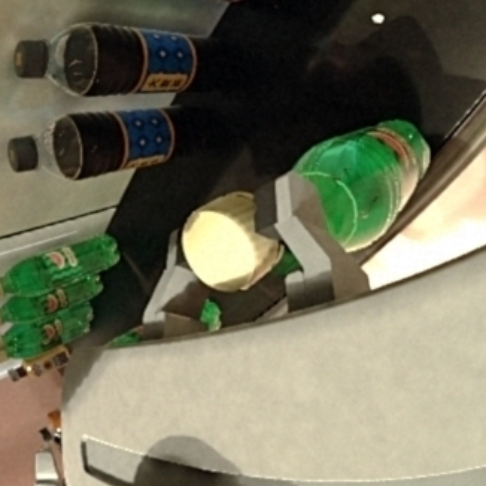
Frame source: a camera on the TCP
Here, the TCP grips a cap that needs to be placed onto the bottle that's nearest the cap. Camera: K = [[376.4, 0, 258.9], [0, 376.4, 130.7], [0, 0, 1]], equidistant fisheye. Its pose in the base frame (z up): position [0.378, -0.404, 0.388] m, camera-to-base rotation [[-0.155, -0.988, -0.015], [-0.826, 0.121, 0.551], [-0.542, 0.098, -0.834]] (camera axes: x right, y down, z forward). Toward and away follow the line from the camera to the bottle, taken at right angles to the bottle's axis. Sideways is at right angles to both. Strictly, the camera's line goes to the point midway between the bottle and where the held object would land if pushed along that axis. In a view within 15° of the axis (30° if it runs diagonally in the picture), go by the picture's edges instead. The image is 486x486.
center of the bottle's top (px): (270, 244)
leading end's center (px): (246, 232)
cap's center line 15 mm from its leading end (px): (221, 248)
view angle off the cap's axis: 39.3°
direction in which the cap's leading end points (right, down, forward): [0.50, -0.13, 0.86]
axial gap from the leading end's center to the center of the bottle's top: 8.7 mm
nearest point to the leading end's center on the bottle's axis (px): (257, 253)
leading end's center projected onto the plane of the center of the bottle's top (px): (259, 225)
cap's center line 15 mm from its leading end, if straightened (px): (219, 246)

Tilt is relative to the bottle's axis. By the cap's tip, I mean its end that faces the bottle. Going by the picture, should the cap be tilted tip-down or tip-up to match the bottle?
tip-down

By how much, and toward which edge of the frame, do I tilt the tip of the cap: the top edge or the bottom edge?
3.2° toward the bottom edge

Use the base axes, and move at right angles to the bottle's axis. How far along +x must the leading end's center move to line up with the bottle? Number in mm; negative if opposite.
-7.5

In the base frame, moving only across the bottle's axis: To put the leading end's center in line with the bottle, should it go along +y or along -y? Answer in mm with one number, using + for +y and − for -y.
-3.5

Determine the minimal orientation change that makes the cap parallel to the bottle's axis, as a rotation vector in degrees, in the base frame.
[-3, 2, 0]

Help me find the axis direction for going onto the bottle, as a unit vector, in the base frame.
[0.00, 0.00, -1.00]
